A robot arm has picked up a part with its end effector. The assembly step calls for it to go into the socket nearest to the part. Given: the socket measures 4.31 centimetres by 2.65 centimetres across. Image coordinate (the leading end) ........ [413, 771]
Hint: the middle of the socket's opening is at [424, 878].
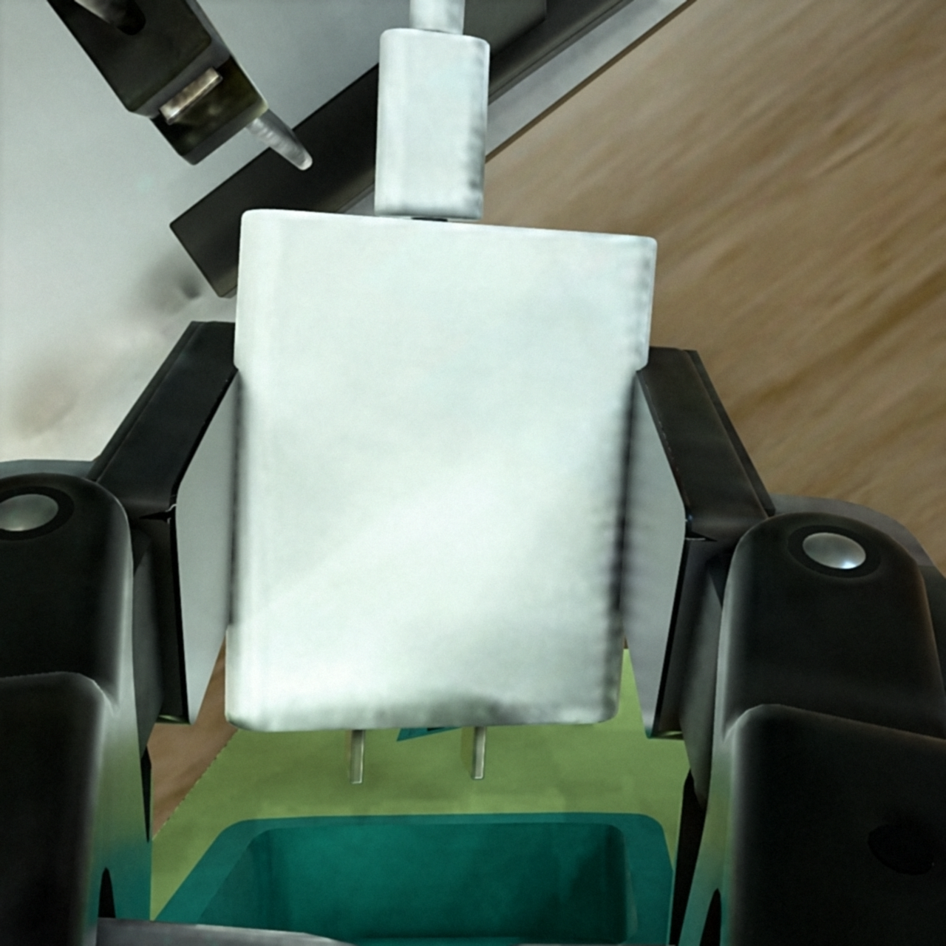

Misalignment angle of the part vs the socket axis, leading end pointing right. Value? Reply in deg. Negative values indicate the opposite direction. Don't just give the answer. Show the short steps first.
Leading end at [413, 771]
50 mm back along its center line: [436, 293]
If it were straight, that would be at [388, 293]
The difference has a component of 47.8 px right
At about 10.01 px/mm, that's 47.8 / 10.01 = 4.8 mm
Its rear end leans asin(4.8 / 50) = 6° that way, so its leading end points left
So: -6
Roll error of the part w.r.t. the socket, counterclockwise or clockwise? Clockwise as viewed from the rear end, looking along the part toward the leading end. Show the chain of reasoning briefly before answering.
Across its leading end, its midline runs from [346, 774] to [478, 769]
Matched to the socket, that would run from [346, 766] to [479, 776]
So it's rolled about 16° counterclockwise
So: Counterclockwise
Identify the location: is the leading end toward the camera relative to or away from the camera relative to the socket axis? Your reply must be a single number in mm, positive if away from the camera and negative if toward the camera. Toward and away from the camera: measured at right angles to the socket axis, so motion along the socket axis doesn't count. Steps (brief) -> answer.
Leading end at [413, 771], socket at [424, 878]
Gap along the axis ≈ 10.5 mm
Pushed straight in, it lands at [418, 866]
Its miss has a component of 12.0 px away from the camera
Scale that way ≈ 4.51 px/mm
Offset = 12.0 / 4.51 = 2.7 mm
So: 2.7
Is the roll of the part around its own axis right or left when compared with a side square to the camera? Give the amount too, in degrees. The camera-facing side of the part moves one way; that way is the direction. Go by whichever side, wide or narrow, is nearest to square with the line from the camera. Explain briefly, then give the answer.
Across its leading end, its midline runs from [346, 774] to [478, 769]
Square to the camera, that would run from [346, 769] to [479, 774]
So it's rolled about 11° right
So: 11 degrees right
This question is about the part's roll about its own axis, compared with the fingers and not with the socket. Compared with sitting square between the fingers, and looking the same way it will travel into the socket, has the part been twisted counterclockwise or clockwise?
counterclockwise
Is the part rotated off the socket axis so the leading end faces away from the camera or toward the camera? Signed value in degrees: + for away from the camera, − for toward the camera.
1
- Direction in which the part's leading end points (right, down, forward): [-0.05, 0.99, 0.13]
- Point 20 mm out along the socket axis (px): [414, 692]
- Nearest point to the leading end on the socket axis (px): [419, 781]
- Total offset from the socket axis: 2.7 mm
